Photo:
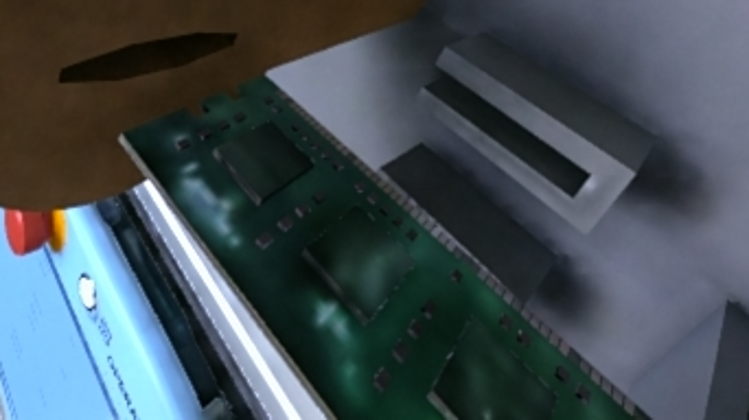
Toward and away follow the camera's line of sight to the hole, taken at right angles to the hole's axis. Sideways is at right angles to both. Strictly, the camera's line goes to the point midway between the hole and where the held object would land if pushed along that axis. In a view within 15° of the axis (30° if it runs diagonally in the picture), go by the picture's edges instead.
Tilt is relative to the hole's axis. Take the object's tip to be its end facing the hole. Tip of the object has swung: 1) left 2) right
1
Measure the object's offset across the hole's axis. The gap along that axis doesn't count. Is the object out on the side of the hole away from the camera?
Yes
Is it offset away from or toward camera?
Away
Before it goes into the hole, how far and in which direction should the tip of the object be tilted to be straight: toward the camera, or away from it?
4° away from the camera
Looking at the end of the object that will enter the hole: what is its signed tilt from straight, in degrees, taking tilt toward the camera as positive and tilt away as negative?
4°
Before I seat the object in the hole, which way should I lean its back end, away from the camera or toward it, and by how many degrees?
Toward the camera, by 4 degrees.
